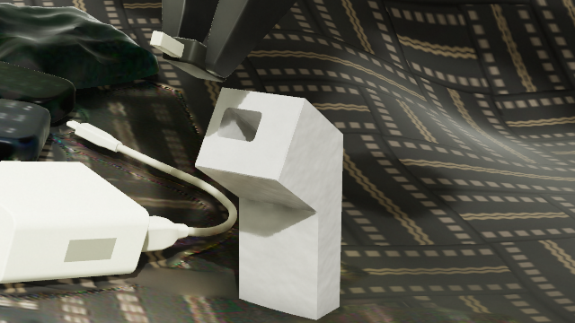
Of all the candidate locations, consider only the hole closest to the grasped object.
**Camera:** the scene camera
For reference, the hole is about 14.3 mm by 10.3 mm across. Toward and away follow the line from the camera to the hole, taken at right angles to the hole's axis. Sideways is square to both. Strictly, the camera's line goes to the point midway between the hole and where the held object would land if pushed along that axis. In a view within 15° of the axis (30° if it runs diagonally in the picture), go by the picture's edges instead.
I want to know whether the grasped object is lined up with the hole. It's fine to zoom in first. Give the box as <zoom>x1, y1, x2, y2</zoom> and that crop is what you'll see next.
<zoom>110, 0, 330, 220</zoom>
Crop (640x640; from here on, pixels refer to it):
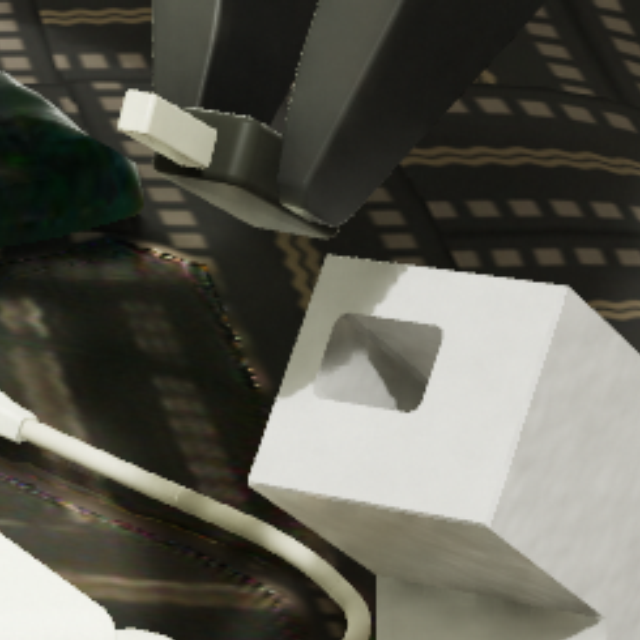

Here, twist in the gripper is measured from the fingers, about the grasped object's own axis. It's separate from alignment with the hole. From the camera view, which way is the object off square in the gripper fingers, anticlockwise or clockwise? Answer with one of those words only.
anticlockwise

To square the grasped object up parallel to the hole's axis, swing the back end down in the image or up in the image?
up

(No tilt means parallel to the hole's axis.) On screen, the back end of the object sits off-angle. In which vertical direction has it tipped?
Down

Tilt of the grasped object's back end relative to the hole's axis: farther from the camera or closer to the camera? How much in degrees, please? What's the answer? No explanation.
closer, 11 degrees

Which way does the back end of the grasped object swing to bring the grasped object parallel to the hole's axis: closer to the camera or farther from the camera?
farther

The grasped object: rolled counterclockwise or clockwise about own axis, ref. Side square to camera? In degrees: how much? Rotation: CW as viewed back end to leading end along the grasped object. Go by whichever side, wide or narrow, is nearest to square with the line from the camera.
counterclockwise, 18 degrees
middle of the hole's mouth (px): x=377, y=362
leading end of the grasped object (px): x=304, y=203
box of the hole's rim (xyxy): [309, 311, 447, 414]
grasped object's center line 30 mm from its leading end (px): x=170, y=125
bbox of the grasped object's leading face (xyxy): [250, 163, 357, 243]
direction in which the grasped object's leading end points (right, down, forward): [0.37, 0.17, 0.91]
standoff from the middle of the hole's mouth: 2.1 cm
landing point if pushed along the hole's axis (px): x=397, y=283
